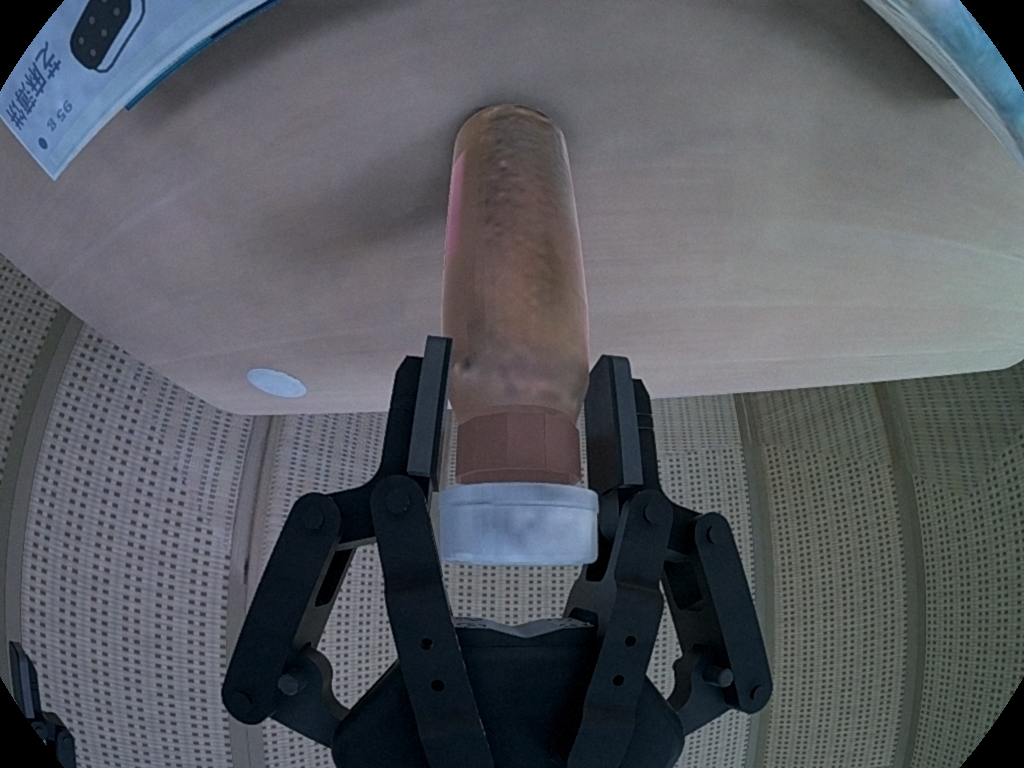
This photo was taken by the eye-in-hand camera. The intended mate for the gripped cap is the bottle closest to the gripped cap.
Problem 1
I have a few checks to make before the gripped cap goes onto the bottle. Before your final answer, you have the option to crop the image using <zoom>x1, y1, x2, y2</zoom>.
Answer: <zoom>340, 400, 640, 700</zoom>
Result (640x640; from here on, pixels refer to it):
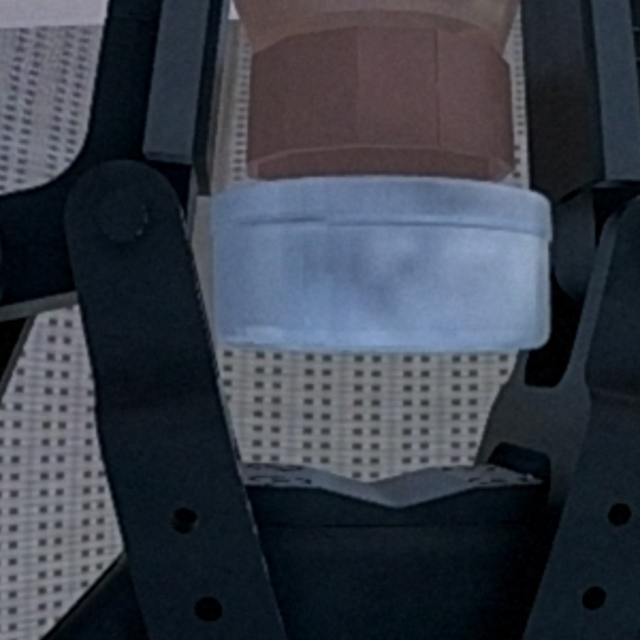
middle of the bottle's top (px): (378, 176)
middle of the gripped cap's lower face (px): (380, 208)
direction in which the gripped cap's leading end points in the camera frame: [0.01, -0.90, 0.43]
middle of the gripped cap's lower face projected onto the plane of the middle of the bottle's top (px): (380, 167)

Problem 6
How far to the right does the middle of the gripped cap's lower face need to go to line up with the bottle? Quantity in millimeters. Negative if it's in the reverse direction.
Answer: 0

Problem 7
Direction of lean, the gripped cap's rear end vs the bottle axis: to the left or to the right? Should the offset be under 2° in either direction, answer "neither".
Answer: neither

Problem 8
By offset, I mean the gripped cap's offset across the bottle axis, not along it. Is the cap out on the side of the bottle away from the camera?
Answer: No

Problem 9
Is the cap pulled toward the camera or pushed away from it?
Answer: pulled
